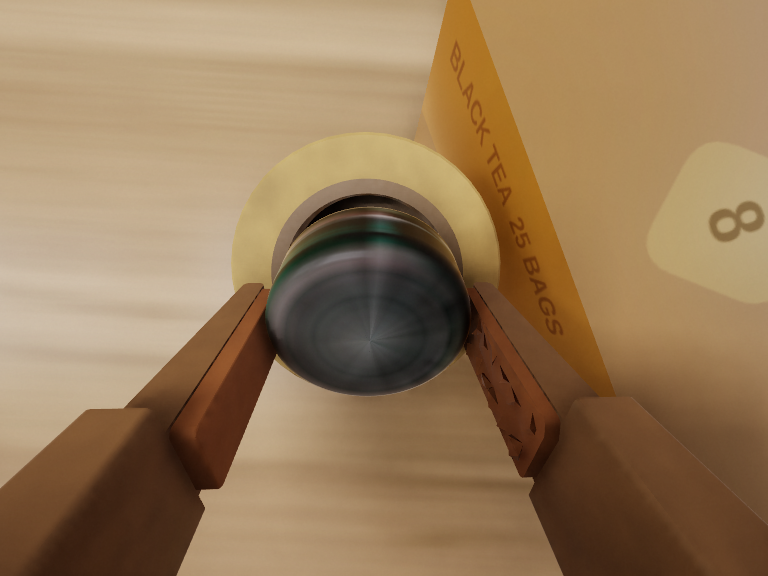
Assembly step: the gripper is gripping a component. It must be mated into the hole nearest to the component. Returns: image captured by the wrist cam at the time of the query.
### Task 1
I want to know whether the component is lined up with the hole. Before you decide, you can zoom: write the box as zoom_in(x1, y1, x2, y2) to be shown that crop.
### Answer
zoom_in(200, 120, 530, 450)
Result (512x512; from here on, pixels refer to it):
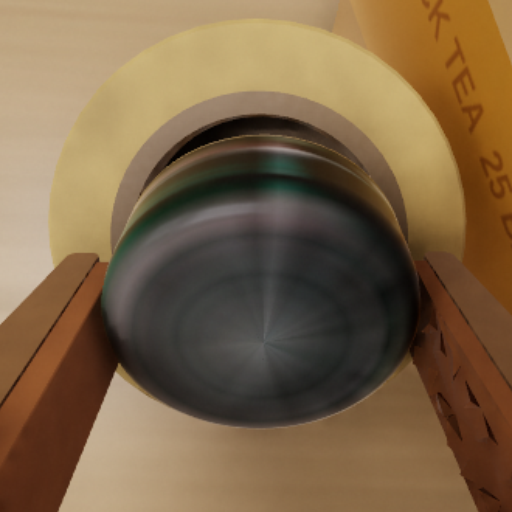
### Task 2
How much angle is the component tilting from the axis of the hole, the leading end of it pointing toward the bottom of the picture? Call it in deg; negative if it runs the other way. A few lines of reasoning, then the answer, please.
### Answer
Leading end at (264, 264)
10 mm back along its center line: (265, 307)
If it were straight, that would be at (264, 285)
The difference has a component of 23.8 px toward the bottom of the picture
At about 7.06 px/mm, that's 23.8 / 7.06 = 3.4 mm
Its back end leans asin(3.4 / 10) = 20° that way, so its leading end points toward the top of the picture
Answer: -20
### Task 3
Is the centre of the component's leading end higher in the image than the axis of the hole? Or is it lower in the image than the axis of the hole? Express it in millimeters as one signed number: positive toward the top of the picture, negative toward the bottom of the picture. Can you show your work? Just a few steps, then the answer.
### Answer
Leading end at (264, 264), hole at (261, 248)
Gap along the axis ≈ 8.9 mm
Pushed straight in, it lands at (265, 250)
Its miss has a component of 2.8 px toward the bottom of the picture
Scale that way ≈ 5.65 px/mm
Offset = 2.8 / 5.65 = 0.5 mm
Answer: -0.5
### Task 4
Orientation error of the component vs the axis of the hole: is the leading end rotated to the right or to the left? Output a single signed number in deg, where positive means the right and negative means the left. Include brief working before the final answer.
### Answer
Leading end at (264, 264)
10 mm back along its center line: (265, 307)
If it were straight, that would be at (264, 285)
The difference has a component of 0.0 px to the left
At about 7.48 px/mm, that's 0.0 / 7.48 = 0.0 mm
Its back end leans asin(0.0 / 10) = 0° that way
Answer: 0
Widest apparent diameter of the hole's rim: 257 px
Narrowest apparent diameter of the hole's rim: 249 px
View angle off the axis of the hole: 14 degrees
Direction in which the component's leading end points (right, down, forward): [-0.04, -0.57, 0.82]
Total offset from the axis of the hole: 0.8 mm
